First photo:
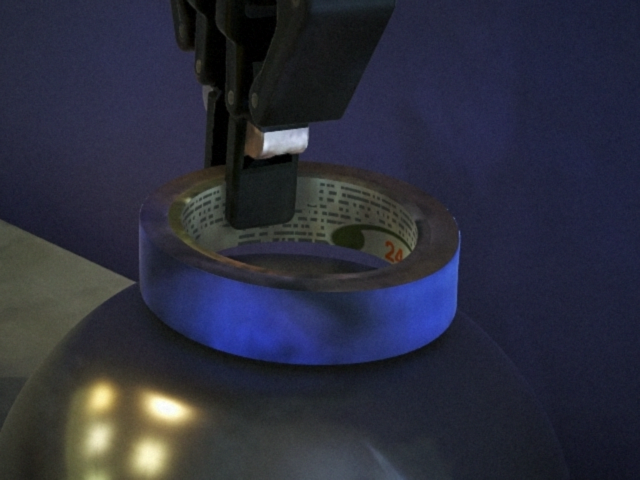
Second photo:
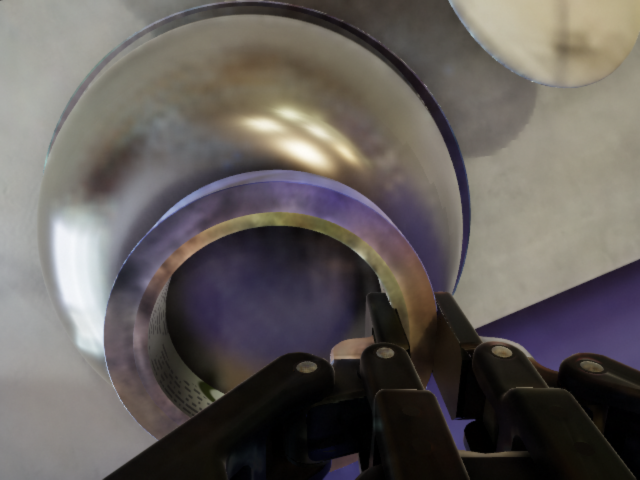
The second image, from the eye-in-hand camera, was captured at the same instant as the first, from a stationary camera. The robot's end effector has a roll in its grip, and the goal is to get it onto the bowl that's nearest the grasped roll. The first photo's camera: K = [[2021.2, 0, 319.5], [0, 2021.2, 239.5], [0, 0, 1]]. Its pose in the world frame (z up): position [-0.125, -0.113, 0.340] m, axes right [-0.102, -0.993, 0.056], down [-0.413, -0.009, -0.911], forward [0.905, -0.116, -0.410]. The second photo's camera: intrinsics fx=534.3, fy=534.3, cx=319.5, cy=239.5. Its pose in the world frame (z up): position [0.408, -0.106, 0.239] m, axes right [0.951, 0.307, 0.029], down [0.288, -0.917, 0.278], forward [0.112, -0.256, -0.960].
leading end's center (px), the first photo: (299, 290)
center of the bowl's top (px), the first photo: (293, 314)
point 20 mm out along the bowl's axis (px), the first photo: (296, 253)
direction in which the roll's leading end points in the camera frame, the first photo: [-0.06, 0.91, 0.41]
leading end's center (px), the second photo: (275, 312)
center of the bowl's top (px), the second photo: (239, 292)
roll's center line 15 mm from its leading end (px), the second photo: (272, 333)
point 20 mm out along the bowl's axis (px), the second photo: (231, 317)
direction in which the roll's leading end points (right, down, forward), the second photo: [-0.02, -0.28, 0.96]
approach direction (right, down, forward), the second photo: [-0.03, -0.28, 0.96]
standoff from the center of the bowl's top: 1.5 mm
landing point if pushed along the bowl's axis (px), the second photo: (275, 311)
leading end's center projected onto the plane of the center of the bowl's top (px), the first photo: (299, 295)
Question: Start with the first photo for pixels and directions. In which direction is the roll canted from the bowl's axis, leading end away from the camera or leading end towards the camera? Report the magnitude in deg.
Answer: 0°
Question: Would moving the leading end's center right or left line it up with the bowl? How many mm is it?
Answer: 1.5 mm left
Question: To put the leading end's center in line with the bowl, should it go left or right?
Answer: left
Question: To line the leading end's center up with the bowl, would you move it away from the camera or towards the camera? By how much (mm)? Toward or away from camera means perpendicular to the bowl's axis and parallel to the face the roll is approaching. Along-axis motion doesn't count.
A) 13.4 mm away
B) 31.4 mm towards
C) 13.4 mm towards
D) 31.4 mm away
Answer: C
